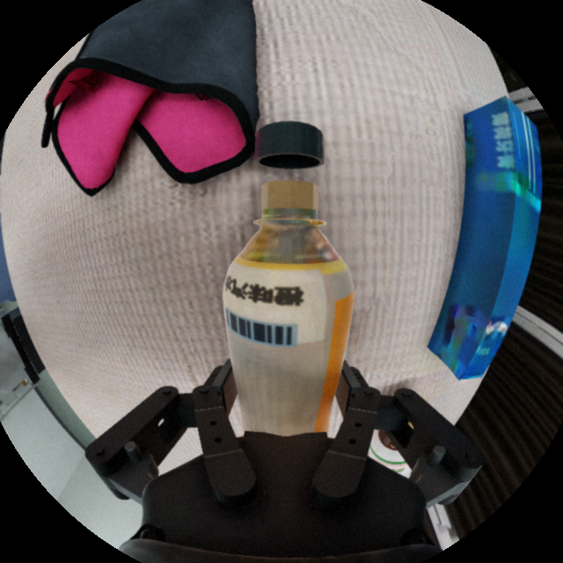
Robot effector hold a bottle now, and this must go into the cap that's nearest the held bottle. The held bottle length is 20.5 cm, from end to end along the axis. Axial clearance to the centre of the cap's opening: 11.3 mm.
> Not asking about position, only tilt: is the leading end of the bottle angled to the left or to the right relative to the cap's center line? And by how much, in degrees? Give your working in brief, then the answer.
Leading end at (290, 185)
50 mm back along its center line: (288, 291)
If it were straight, that would be at (288, 290)
The difference has a component of 0.5 px to the right
At about 2.05 px/mm, that's 0.5 / 2.05 = 0.2 mm
Its rear end leans asin(0.2 / 50) = 0° that way
=> 0 degrees
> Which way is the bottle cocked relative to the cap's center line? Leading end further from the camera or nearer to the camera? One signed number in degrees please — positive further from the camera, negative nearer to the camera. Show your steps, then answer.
If it were straight, the bottle would be seen about 82° from end-on
It's seen about 80° from end-on
Its rear end leans 82 - 80 = 2° nearer to the camera, so its leading end points further from the camera
=> 2
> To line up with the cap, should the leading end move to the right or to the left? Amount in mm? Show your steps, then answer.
Leading end at (290, 185), cap at (289, 162)
Gap along the axis ≈ 11.3 mm
Pushed straight in, it lands at (290, 162)
Its miss has a component of 0.8 px to the right
Scale that way ≈ 2.2 px/mm
Offset = 0.8 / 2.2 = 0.4 mm
=> 0.4 mm left
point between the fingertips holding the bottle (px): (286, 374)
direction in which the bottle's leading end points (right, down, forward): [0.01, -0.96, -0.26]
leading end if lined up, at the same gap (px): (289, 185)
